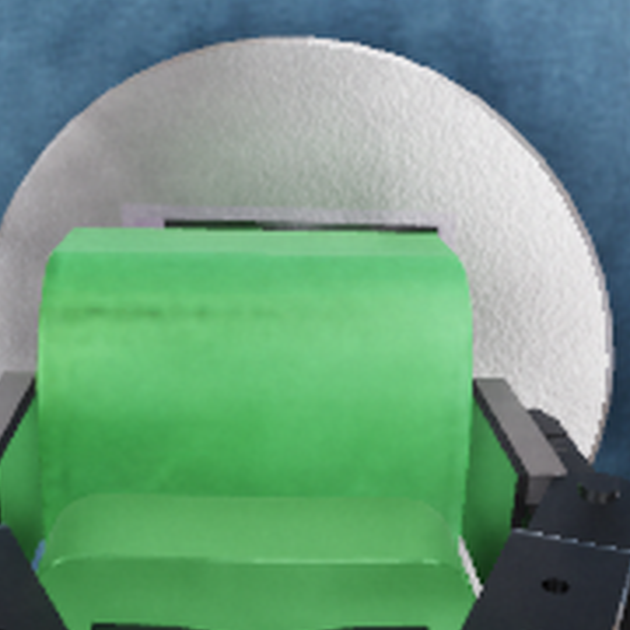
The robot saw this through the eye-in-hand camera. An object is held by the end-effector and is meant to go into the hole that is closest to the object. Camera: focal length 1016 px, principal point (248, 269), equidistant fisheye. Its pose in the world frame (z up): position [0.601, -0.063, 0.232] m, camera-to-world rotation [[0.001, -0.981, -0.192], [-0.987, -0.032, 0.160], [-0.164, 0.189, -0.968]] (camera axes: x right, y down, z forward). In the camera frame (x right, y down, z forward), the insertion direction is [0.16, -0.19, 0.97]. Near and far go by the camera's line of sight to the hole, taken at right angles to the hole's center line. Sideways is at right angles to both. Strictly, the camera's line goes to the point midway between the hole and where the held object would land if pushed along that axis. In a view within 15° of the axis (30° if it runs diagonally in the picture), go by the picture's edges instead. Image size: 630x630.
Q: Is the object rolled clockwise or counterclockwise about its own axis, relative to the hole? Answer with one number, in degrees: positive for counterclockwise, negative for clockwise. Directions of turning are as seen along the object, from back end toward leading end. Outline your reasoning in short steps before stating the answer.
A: Across its leading end, its midline runs from (77, 399) to (426, 404)
Matched to the hole, that would run from (77, 402) to (426, 401)
So it's rolled about 1° clockwise
So: -1
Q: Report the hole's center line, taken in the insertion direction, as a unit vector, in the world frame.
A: [0.00, 0.00, -1.00]
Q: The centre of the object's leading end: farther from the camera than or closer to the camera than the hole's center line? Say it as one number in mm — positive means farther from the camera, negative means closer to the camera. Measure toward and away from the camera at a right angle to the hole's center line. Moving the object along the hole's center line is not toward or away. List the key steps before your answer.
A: Leading end at (251, 403), hole at (284, 371)
Gap along the axis ≈ 34.2 mm
Pushed straight in, it lands at (278, 352)
Its miss has a component of 15.3 px closer to the camera
Scale that way ≈ 4.53 px/mm
Offset = 15.3 / 4.53 = 3.4 mm
So: -3.4
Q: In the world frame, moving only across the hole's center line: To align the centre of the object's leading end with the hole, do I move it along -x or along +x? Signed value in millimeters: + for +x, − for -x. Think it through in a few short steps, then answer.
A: Move right ≈ 2.9 mm, along [-0.41, -0.91, 0.00]
Move farther from the camera ≈ 3.4 mm, along [-0.91, 0.41, 0.00]
x: 2.9 × -0.41 + 3.4 × -0.91 = -4.3 mm
So: -4.3
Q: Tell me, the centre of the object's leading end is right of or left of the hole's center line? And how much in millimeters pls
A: Left, 2.9 mm
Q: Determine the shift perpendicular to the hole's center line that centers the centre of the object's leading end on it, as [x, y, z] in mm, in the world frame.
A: [-4.3, -1.3, 0.0]
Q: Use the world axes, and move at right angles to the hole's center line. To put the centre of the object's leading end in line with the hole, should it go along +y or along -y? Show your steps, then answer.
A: Move right ≈ 2.9 mm, along [-0.41, -0.91, 0.00]
Move farther from the camera ≈ 3.4 mm, along [-0.91, 0.41, 0.00]
y: 2.9 × -0.91 + 3.4 × 0.41 = -1.2 mm
So: -y
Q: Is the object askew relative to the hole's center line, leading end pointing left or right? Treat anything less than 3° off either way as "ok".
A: Left
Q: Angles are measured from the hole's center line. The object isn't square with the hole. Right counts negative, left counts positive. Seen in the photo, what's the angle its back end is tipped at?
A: -9°
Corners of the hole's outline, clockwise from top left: (134, 218), (442, 226), (427, 517), (142, 499)
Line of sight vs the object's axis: 20°
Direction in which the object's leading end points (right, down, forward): [0.00, -0.22, 0.98]
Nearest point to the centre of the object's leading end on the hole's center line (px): (259, 426)
